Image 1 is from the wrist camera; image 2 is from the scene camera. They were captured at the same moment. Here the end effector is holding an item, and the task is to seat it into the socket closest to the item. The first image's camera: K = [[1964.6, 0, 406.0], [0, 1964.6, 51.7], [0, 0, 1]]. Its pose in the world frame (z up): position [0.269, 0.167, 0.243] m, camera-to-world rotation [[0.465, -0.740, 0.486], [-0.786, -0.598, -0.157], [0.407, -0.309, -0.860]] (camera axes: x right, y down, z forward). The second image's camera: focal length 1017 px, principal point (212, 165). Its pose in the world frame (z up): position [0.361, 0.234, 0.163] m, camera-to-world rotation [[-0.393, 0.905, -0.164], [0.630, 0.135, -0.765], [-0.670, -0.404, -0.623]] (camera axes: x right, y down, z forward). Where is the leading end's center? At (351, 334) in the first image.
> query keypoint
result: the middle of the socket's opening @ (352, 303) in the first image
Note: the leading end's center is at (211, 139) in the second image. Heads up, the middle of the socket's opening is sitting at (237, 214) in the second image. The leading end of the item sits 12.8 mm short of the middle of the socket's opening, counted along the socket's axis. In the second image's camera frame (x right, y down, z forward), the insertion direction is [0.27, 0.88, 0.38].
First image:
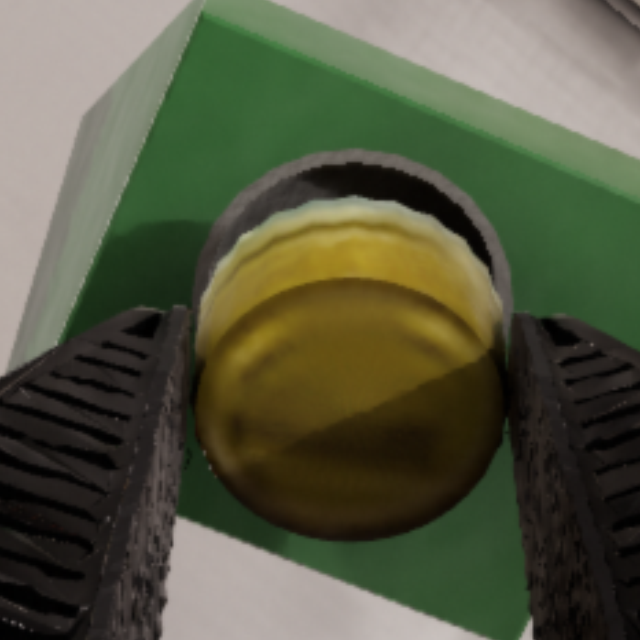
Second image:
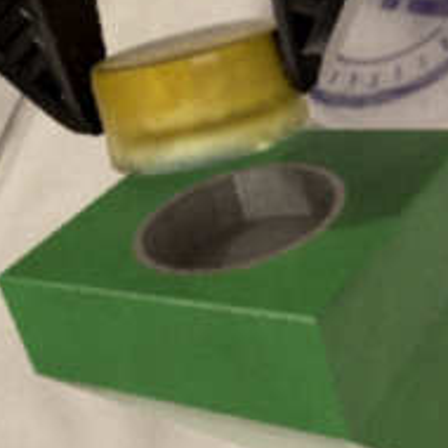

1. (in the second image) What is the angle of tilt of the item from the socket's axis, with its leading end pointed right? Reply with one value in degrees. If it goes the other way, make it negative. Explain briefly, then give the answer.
Leading end at (211, 139)
10 mm back along its center line: (193, 69)
If it were straight, that would be at (191, 72)
The difference has a component of 3.6 px right
At about 7.47 px/mm, that's 3.6 / 7.47 = 0.5 mm
Its tail end leans asin(0.5 / 10) = 3° that way, so its leading end points left
Answer: -3
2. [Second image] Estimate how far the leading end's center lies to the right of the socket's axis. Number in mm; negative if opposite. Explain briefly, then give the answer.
Leading end at (211, 139), socket at (237, 214)
Gap along the axis ≈ 12.8 mm
Pushed straight in, it lands at (236, 220)
Its miss has a component of 2.8 px left
Scale that way ≈ 7.01 px/mm
Offset = 2.8 / 7.01 = 0.4 mm
Answer: -0.4
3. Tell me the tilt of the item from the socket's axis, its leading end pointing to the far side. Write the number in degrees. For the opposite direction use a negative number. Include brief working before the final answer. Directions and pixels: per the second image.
If it were straight, the item would be seen about 69° from end-on
It's seen about 77° from end-on
Its tail end leans 77 - 69 = 8° to the far side, so its leading end points to the near side
Answer: -8
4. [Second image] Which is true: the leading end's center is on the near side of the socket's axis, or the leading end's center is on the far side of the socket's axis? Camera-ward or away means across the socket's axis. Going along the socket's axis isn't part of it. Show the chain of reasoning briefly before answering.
The second image: leading end at (211, 139), socket at (237, 214)
The first image: leading end at (351, 334), socket at (352, 303)
Let g be the gap along the axis, d the offset away from the second image's camera, and s the offset to the right in the second image
s ≈ -0.4 mm
In the second image it looks 10.9 mm out along the axis: 0.9 g + 0.43 d = 10.9
In the first image it looks 2.8 mm out along the axis: 0.35 g + 0.89 d + 0.29 s = 2.8
Solving: g = 13.0 mm, d = -1.8 mm
Answer: near side
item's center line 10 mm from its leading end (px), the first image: (350, 392)
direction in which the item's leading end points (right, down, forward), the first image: [-0.02, -0.37, 0.93]
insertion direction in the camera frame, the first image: [-0.02, -0.22, 0.97]
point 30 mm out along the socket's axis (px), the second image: (177, 18)
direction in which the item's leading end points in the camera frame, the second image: [0.24, 0.94, 0.24]
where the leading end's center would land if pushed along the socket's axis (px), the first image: (351, 286)
